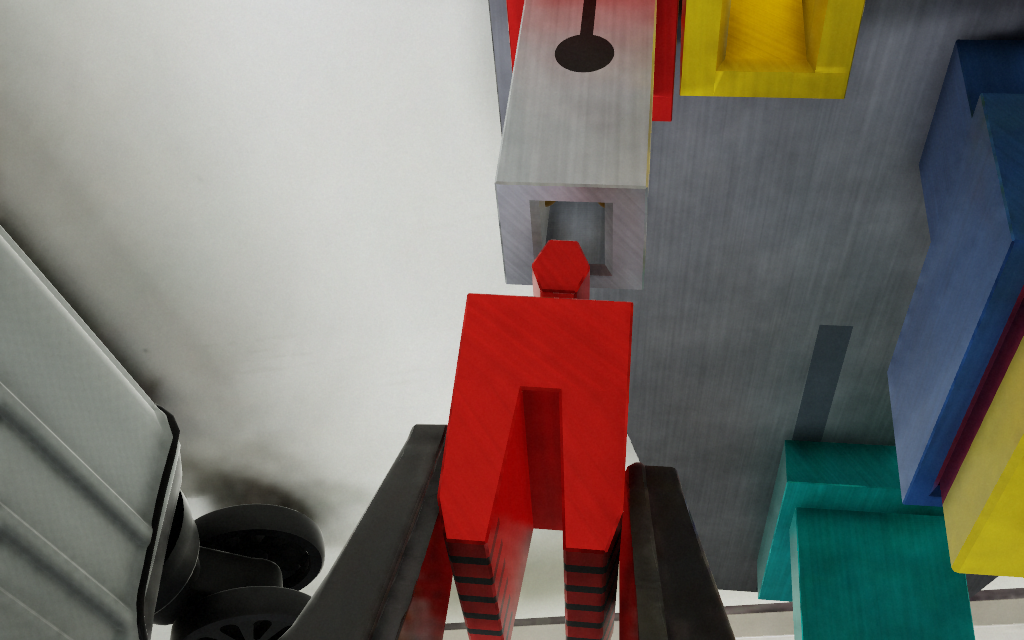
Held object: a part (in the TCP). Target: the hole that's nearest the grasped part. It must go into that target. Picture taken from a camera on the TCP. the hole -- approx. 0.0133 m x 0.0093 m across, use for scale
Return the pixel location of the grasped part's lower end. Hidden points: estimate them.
[563, 264]

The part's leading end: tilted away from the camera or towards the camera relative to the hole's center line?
towards

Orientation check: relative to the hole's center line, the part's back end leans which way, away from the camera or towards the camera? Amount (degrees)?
4 degrees away

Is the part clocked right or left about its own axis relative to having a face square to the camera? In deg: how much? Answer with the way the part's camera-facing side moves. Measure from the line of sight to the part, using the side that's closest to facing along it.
4 degrees left

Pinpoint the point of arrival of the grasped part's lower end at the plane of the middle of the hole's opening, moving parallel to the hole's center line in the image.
[565, 249]

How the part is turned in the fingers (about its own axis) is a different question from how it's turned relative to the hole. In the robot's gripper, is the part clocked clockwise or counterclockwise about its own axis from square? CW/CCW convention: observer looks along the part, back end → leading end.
counterclockwise

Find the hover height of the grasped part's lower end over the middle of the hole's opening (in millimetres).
2.8

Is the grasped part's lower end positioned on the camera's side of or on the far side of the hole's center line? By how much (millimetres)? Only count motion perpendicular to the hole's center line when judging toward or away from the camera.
2.4 mm to the far side

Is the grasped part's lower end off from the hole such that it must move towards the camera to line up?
yes

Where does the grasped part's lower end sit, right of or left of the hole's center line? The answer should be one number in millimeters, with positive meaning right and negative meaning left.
-0.8

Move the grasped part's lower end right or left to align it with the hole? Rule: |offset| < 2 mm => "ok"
ok

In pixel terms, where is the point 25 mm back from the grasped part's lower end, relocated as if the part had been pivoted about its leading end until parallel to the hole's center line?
[548, 409]

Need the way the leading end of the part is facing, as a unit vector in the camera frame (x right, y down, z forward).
[0.10, -0.83, 0.55]

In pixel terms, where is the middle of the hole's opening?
[572, 239]

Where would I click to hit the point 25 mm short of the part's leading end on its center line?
[549, 416]

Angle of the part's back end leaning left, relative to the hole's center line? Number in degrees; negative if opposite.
-1
